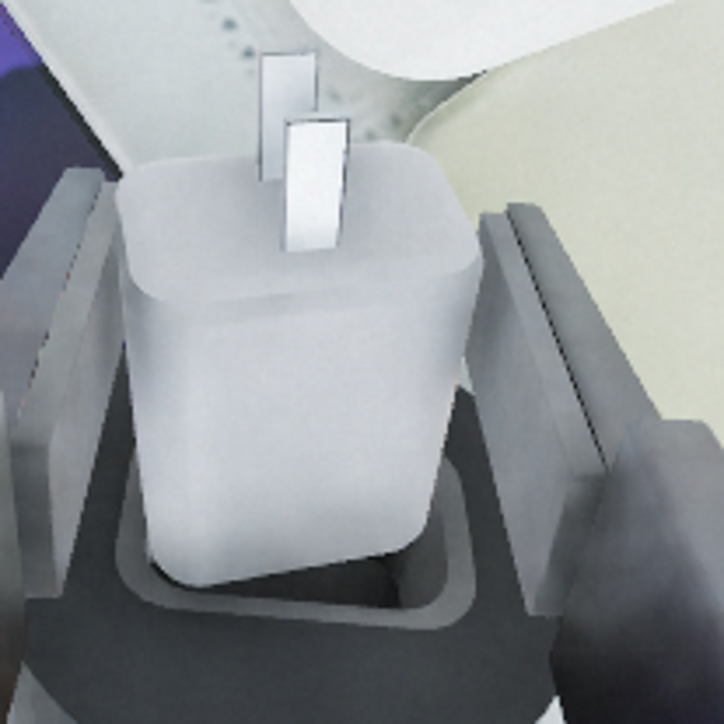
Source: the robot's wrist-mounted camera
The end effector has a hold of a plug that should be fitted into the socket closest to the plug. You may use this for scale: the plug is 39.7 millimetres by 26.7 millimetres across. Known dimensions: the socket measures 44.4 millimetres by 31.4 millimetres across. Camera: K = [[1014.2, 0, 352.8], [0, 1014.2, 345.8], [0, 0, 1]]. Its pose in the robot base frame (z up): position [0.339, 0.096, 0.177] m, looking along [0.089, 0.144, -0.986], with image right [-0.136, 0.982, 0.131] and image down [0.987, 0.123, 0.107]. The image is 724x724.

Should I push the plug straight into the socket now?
Not yet. Tilt the plug's back end 5° right and 6° to the far side, pivoting on its leading end. Turn it 13° clockwise, as seen from its back end. Move the plug 3.2 mm right. Then slide it straight in.
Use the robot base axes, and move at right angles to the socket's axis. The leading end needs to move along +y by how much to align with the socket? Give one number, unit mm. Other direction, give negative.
3.3
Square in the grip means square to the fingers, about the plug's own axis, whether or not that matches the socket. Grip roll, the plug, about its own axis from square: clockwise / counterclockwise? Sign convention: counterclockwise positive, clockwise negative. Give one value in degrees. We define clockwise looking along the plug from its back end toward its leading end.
13
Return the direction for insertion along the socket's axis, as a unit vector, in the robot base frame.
[0.82, 0.00, -0.57]
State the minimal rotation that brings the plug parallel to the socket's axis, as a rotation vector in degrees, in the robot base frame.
[-4, -5, -5]
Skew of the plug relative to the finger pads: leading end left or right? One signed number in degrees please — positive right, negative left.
2
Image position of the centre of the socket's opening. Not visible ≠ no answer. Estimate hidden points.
(301, 513)
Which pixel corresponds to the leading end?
(282, 500)
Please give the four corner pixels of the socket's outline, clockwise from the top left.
(164, 423), (434, 453), (454, 614), (138, 587)
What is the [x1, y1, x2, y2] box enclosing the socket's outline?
[138, 423, 454, 614]
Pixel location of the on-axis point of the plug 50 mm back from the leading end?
(295, 237)
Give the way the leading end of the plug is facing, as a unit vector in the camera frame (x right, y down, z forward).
[-0.08, 0.70, 0.71]
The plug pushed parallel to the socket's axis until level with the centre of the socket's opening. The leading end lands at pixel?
(279, 514)
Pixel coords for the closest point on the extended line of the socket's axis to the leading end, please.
(304, 500)
